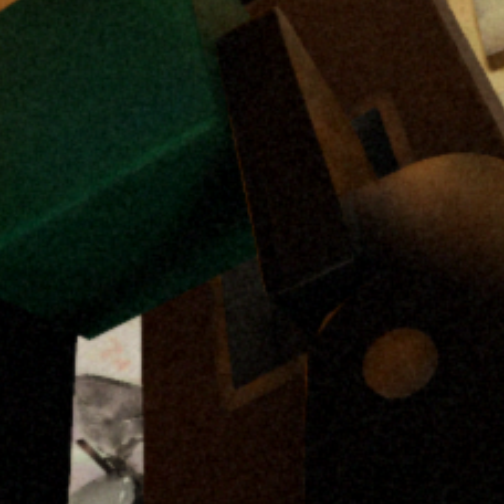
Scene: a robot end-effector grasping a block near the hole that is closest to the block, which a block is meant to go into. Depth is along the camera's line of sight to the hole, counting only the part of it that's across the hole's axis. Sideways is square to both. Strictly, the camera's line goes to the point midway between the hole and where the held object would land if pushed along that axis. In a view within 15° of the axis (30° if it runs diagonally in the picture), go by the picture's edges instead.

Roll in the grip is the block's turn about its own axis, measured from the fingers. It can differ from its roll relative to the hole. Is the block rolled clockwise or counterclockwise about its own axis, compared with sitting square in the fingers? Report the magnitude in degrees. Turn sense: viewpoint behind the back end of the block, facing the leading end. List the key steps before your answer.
Across its leading end, its midline runs from [78, 224] to [288, 122]
Square in the fingers, that would run from [78, 226] to [287, 119]
So it's rolled about 1° clockwise
Final answer: Clockwise, 1°

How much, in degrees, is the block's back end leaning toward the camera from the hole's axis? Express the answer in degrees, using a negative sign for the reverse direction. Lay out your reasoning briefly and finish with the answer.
Leading end at [178, 175]
20 mm back along its center line: [82, 95]
If it were straight, that would be at [63, 84]
The difference has a component of 17.0 px toward the camera
At about 3.92 px/mm, that's 17.0 / 3.92 = 4.3 mm
Its back end leans asin(4.3 / 20) = 12° that way, so its leading end points away from the camera
Final answer: 12

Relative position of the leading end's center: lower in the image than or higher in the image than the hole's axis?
Lower

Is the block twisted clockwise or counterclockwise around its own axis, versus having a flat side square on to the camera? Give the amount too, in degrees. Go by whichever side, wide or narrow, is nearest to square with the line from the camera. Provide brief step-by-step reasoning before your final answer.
Across its leading end, its midline runs from [78, 224] to [288, 122]
Square to the camera, that would run from [97, 271] to [257, 81]
So it's rolled about 31° clockwise
Final answer: Clockwise, 31°

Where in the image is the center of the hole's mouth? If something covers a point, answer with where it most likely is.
[309, 240]

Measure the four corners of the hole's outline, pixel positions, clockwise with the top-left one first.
[212, 202], [377, 105], [444, 292], [233, 389]

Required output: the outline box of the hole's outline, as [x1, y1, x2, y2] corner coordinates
[212, 105, 444, 389]

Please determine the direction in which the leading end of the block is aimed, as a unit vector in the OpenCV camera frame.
[0.49, 0.45, 0.75]

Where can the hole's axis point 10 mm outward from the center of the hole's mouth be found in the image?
[270, 206]

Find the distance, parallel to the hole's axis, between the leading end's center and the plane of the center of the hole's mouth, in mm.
25.7 mm

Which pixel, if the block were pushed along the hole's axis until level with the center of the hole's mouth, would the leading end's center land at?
[290, 265]
